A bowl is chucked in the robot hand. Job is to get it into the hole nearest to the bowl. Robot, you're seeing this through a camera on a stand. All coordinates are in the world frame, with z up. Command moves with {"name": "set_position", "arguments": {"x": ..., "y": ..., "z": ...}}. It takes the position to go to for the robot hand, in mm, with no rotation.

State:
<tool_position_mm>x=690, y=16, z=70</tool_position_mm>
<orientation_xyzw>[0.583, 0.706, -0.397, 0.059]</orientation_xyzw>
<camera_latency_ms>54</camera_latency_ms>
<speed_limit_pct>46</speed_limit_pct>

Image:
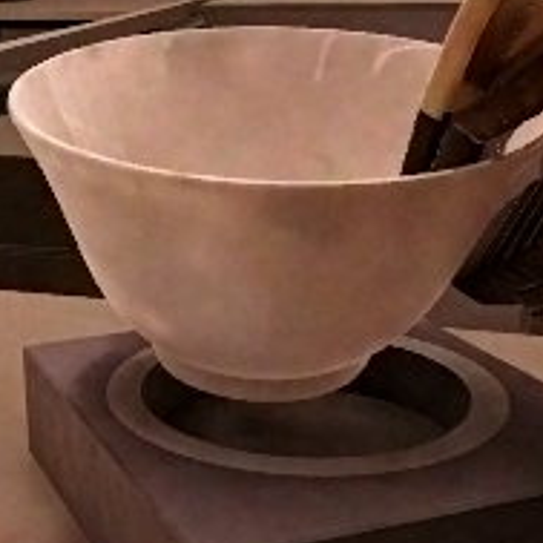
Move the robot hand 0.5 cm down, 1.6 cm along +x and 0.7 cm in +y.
{"name": "set_position", "arguments": {"x": 706, "y": 23, "z": 65}}
